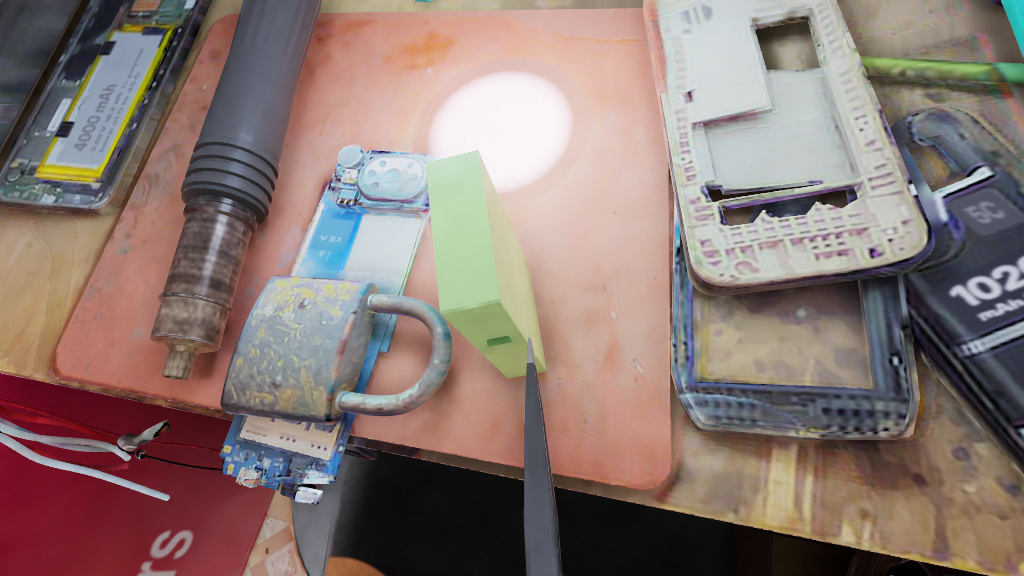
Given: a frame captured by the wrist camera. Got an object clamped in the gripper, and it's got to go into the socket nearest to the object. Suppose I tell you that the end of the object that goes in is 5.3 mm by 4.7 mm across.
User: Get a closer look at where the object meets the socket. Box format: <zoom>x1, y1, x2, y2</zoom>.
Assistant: <zoom>430, 260, 620, 450</zoom>
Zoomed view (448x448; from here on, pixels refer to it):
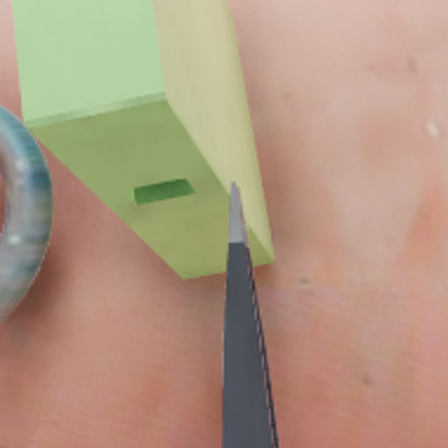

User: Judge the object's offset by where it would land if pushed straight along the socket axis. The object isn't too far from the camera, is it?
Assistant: No, it isn't.

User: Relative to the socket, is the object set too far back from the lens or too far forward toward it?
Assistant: Too far forward toward the lens, 2 mm.

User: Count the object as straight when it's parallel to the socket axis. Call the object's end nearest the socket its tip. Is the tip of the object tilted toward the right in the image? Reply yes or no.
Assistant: yes

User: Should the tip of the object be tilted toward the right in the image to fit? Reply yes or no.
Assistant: no

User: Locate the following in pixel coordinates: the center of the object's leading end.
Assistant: [235, 185]

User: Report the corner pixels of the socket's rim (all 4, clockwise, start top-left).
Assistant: [122, 190], [185, 177], [196, 193], [136, 205]

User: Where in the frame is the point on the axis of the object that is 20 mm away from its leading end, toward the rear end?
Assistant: [245, 365]

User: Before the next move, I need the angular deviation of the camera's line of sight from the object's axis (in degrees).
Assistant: 72°

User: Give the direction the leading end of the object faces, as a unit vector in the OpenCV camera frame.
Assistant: [-0.04, -0.92, 0.40]

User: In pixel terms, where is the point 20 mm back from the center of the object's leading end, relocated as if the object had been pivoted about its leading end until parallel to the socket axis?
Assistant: [264, 364]

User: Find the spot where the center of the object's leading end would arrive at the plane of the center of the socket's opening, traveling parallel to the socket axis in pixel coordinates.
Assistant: [233, 176]

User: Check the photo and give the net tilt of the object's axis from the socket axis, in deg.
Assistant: 6°
